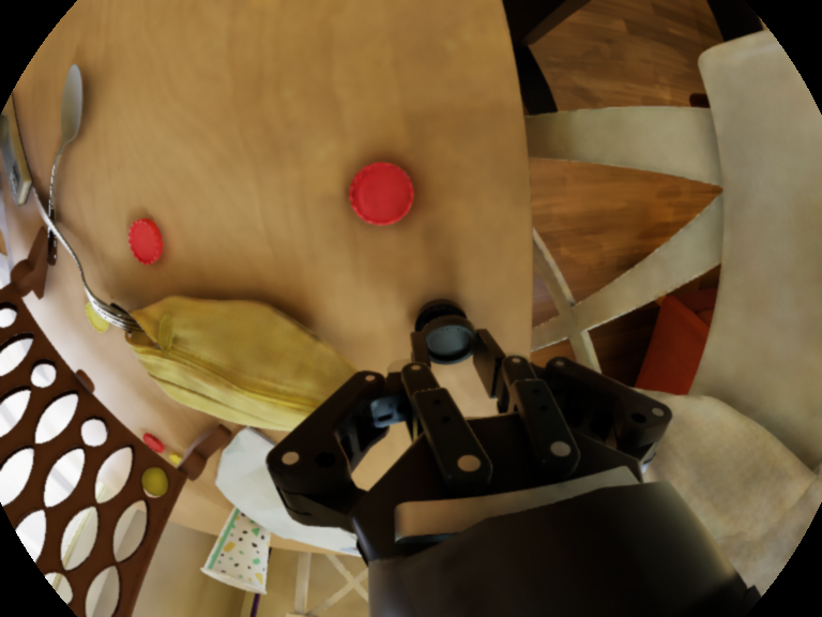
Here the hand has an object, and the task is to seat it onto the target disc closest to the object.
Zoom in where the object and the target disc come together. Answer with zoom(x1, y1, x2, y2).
zoom(390, 270, 520, 400)
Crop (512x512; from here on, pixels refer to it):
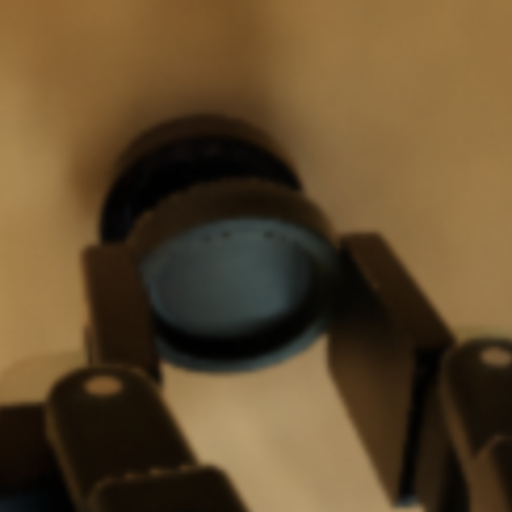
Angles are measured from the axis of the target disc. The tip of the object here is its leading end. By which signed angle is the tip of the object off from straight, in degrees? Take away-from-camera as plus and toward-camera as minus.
-11°
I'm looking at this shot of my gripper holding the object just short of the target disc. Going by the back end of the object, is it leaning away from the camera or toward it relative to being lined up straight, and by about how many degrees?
Away from the camera, 11°
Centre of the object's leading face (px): [229, 262]
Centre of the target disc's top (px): [205, 232]
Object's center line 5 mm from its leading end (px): [233, 288]
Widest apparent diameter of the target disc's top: 213 px
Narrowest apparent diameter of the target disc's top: 181 px
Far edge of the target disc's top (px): [221, 318]
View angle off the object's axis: 45 degrees
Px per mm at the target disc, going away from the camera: 5.8
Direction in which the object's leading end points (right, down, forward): [-0.03, -0.63, 0.77]
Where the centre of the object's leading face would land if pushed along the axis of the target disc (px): [223, 229]
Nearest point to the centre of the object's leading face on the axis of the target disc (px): [211, 265]
